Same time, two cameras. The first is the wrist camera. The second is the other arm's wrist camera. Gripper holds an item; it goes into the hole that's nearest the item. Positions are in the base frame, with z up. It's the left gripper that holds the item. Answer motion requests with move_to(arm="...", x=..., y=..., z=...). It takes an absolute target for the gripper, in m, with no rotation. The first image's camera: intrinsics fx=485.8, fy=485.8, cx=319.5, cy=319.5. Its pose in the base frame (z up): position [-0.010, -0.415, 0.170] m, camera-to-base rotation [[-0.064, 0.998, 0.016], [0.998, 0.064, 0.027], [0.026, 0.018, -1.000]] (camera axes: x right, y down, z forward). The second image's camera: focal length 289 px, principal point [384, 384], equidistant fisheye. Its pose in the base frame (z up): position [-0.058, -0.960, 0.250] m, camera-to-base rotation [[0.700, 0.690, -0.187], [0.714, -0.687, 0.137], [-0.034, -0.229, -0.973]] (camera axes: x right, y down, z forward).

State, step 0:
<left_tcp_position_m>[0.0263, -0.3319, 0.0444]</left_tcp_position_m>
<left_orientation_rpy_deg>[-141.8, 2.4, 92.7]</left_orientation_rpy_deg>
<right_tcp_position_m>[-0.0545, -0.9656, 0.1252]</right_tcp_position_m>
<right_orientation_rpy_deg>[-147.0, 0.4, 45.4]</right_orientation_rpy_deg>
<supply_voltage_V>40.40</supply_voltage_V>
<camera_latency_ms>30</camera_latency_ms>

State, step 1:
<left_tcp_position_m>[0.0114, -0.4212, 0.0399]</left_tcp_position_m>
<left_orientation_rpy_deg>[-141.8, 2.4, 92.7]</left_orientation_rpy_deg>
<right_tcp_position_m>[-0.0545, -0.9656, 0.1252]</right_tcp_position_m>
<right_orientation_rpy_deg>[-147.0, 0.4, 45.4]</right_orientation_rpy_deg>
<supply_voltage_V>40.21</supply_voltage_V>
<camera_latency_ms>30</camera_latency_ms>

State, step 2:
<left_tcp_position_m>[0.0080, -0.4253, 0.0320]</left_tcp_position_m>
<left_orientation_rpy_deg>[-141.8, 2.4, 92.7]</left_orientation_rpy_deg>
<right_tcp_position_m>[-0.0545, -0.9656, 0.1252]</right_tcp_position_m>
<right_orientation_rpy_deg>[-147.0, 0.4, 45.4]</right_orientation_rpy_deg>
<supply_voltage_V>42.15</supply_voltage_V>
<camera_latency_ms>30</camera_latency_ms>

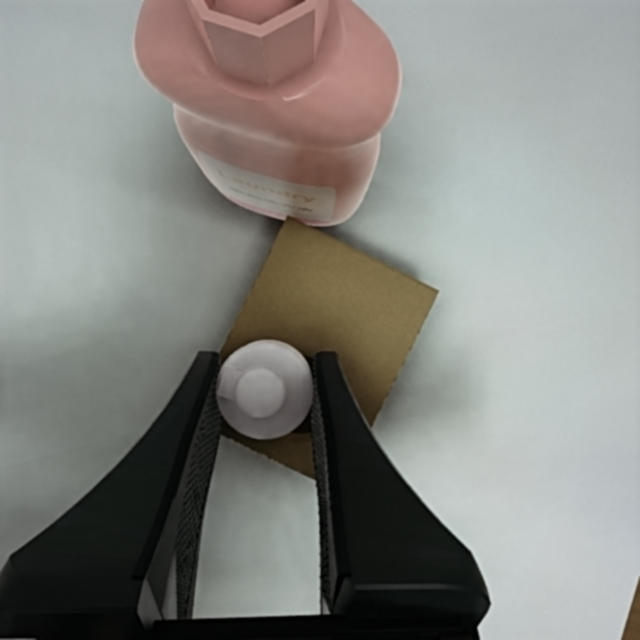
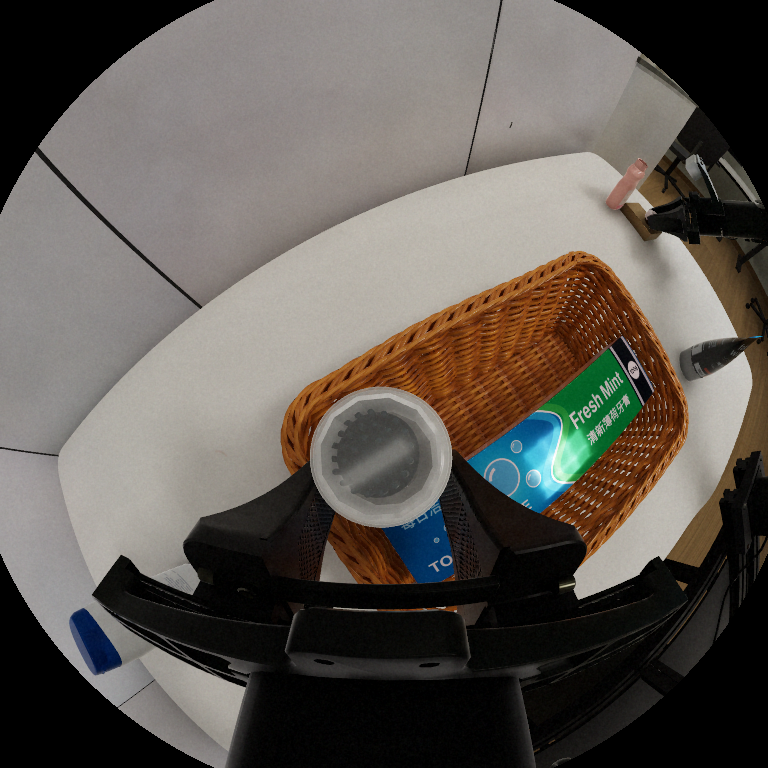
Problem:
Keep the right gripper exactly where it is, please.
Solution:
move_to(arm="right", x=-0.0545, y=-0.9656, z=0.1252)
